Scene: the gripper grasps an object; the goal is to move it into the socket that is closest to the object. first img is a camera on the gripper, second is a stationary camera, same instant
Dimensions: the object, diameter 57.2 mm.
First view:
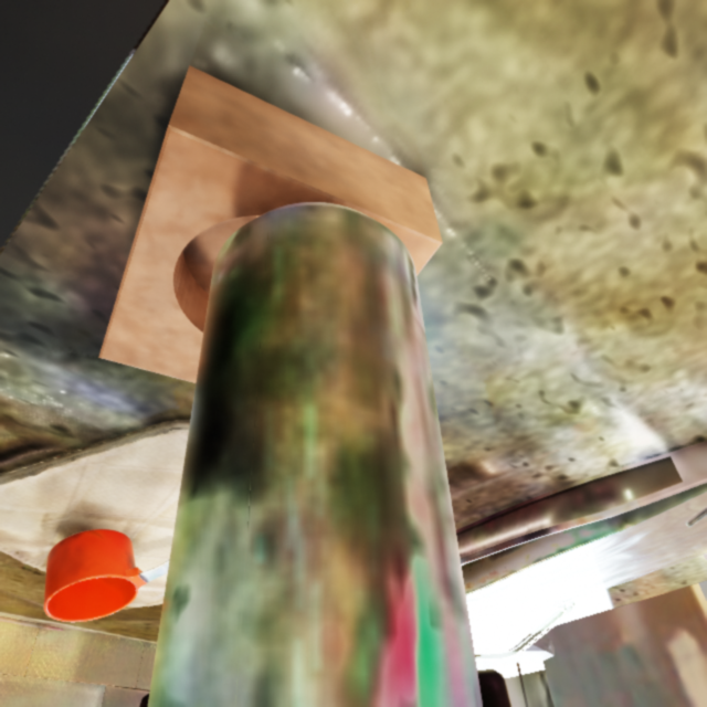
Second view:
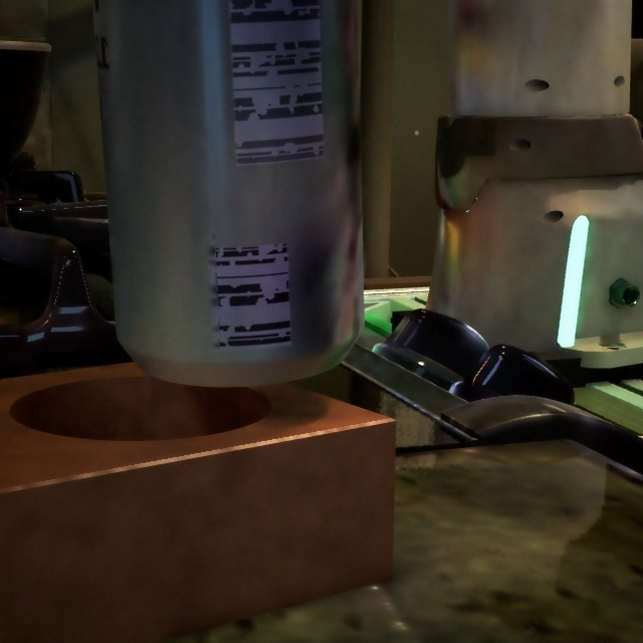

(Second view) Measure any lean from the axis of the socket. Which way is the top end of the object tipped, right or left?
It's tipped left.

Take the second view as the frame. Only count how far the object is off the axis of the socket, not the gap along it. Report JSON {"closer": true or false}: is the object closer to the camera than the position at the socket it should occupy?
{"closer": false}

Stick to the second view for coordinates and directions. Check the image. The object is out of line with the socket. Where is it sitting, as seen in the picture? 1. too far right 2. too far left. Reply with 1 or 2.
1

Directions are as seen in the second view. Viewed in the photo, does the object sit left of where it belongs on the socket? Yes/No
No

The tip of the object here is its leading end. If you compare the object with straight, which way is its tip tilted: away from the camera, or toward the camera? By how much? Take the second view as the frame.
Away from the camera, 4 degrees

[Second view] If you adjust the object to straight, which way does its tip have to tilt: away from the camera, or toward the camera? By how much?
Toward the camera, 4 degrees

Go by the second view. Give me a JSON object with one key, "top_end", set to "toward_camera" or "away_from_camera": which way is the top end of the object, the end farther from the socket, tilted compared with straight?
{"top_end": "toward_camera"}
